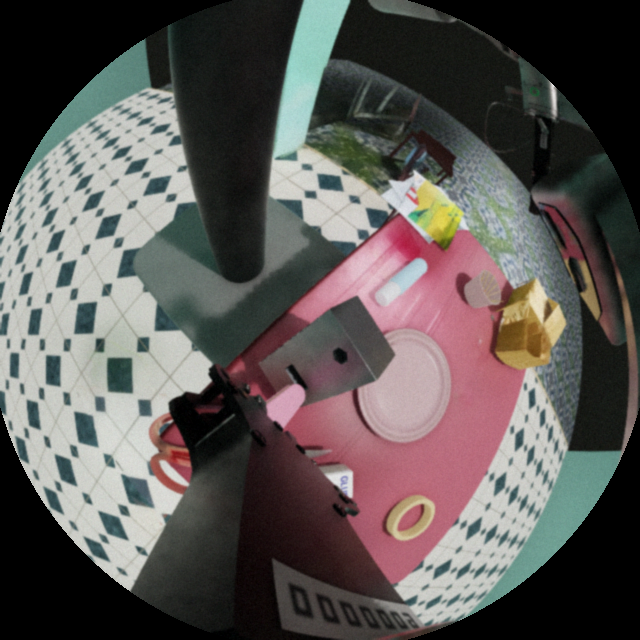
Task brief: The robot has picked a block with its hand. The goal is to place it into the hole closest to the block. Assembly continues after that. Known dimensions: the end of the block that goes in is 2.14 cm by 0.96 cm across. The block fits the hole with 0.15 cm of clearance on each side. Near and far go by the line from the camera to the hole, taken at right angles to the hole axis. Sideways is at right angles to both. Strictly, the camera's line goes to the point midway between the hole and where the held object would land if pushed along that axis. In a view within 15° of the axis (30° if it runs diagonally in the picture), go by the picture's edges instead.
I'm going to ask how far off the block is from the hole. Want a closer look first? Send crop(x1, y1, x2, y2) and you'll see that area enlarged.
crop(230, 330, 340, 440)
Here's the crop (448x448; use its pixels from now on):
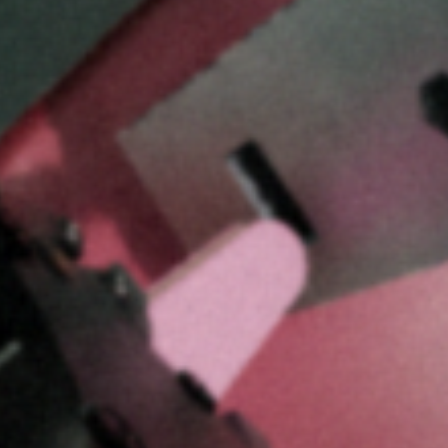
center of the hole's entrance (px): (270, 198)
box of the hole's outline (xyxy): [222, 138, 322, 255]
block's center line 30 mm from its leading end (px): (189, 332)
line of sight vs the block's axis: 53°
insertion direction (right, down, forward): [0.57, -0.30, 0.76]
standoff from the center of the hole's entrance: 4.2 mm
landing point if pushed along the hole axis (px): (297, 230)
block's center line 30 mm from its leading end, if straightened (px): (178, 321)
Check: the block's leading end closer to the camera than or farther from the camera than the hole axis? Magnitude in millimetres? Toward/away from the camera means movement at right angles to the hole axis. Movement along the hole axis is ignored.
closer, 0.4 mm
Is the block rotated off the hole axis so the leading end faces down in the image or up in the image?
up
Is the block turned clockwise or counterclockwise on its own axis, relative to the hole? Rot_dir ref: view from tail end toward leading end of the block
clockwise
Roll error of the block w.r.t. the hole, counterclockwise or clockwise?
clockwise
